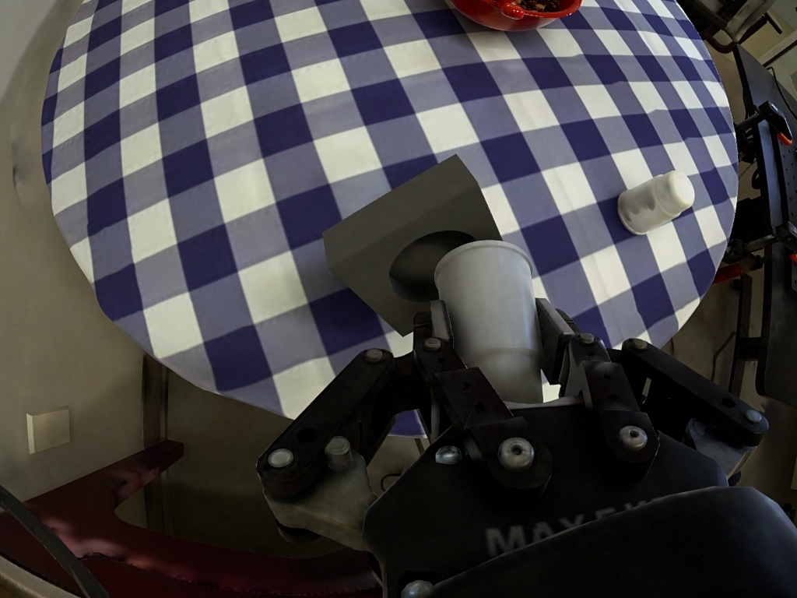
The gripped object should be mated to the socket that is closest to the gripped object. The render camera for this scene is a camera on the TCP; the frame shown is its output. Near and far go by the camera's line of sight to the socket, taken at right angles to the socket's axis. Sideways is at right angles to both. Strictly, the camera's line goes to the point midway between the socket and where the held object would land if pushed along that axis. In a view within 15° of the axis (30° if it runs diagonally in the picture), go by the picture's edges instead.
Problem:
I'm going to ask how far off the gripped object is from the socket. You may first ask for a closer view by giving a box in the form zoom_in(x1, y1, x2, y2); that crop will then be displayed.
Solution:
zoom_in(310, 90, 670, 450)
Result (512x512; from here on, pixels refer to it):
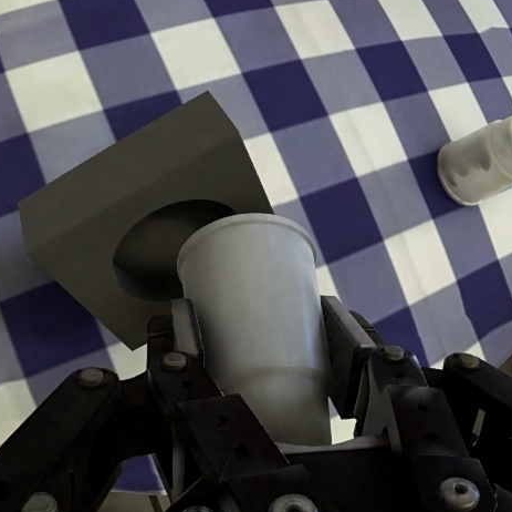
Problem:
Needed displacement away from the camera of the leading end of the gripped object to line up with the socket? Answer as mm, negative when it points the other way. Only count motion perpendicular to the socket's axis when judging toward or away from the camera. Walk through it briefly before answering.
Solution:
Leading end at (246, 260), socket at (180, 254)
Gap along the axis ≈ 15.9 mm
Pushed straight in, it lands at (228, 227)
Its miss has a component of 2.6 px towards the camera
Scale that way ≈ 1.92 px/mm
Offset = 2.6 / 1.92 = 1.4 mm
Answer: 1.4
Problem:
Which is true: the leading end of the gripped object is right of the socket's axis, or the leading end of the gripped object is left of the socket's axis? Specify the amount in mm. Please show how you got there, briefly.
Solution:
Leading end at (246, 260), socket at (180, 254)
Gap along the axis ≈ 15.9 mm
Pushed straight in, it lands at (228, 227)
Its miss has a component of 55.0 px right
Scale that way ≈ 2.92 px/mm
Offset = 55.0 / 2.92 = 18.8 mm
Answer: 18.8 mm right
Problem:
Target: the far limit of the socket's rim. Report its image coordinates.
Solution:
(201, 291)
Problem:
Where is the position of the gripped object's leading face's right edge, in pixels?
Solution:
(314, 244)
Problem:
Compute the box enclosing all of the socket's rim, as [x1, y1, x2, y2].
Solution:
[112, 199, 245, 301]
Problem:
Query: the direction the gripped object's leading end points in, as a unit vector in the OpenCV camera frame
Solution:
[0.01, -0.82, 0.57]
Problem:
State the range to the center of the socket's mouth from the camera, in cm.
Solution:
19.1 cm
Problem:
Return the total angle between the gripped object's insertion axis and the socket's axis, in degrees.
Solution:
16
